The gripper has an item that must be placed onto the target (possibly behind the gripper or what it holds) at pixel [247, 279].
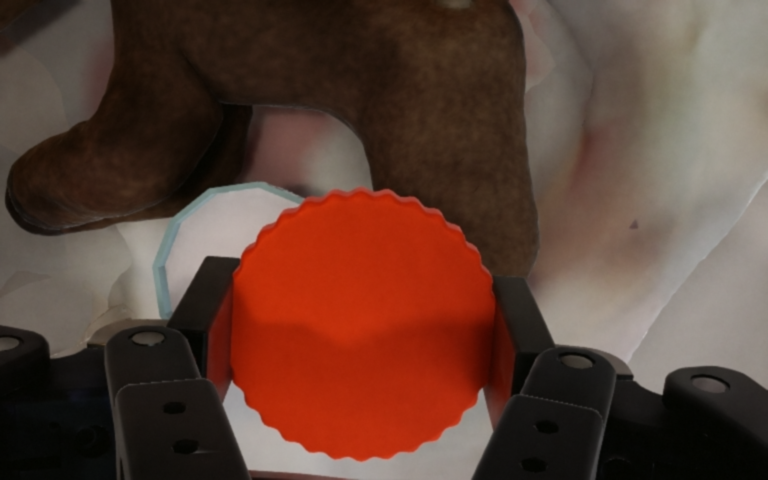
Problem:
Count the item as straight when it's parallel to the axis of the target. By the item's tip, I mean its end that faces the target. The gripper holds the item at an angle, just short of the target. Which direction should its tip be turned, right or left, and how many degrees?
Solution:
Right, 4 degrees
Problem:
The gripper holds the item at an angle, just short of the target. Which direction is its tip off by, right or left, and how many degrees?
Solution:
Left, 4 degrees
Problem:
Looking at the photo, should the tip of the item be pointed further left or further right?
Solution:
It should be pointed further right.
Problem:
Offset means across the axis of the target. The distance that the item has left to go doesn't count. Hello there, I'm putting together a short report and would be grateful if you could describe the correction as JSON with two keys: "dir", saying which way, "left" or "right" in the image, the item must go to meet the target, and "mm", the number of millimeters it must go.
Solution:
{"dir": "left", "mm": 30.1}
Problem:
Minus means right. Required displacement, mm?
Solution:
30.1 mm
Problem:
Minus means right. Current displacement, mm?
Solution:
-30.1 mm
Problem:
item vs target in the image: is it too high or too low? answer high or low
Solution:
low
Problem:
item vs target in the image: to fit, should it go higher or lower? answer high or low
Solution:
high
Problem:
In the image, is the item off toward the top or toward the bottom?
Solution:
Bottom
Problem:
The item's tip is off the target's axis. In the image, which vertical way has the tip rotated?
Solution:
Up
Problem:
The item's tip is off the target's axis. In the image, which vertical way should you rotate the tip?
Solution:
Down
